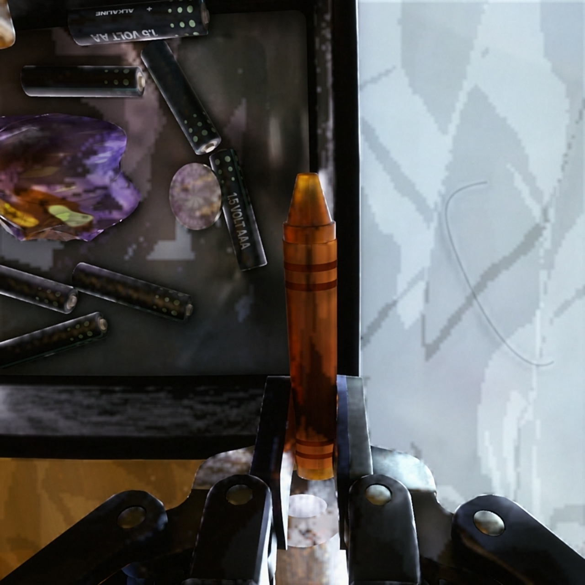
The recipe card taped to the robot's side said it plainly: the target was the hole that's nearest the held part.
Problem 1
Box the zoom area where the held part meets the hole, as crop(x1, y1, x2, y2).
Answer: crop(220, 330, 430, 540)
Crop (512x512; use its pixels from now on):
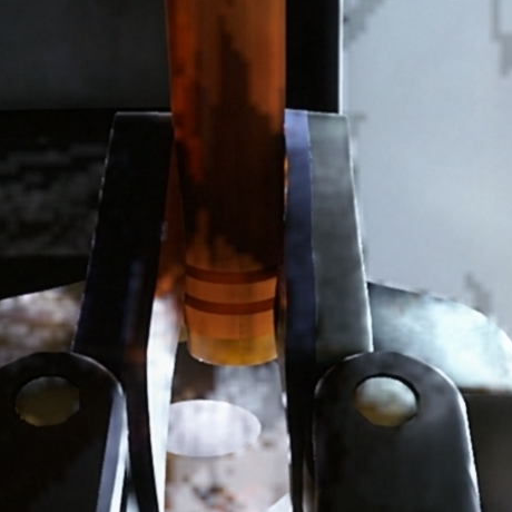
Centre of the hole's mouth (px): (201,427)
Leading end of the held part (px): (235,350)
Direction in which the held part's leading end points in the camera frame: [0.04, 0.84, 0.53]
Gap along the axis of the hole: 8 mm
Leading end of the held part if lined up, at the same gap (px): (199,383)
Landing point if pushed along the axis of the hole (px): (237,394)

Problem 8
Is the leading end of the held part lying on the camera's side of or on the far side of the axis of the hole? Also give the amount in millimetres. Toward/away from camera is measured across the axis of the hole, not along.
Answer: Far side, 5 mm

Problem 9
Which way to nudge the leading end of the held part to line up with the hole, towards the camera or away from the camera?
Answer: Towards

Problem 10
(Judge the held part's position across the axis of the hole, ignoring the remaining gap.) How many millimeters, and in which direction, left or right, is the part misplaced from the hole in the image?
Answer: 4 mm, right

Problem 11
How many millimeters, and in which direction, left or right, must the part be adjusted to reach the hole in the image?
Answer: 4 mm, left

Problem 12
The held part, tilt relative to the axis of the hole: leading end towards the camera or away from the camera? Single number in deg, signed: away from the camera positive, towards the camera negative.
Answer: -1

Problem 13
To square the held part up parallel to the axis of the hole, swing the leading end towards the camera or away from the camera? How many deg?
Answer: Away, 1°
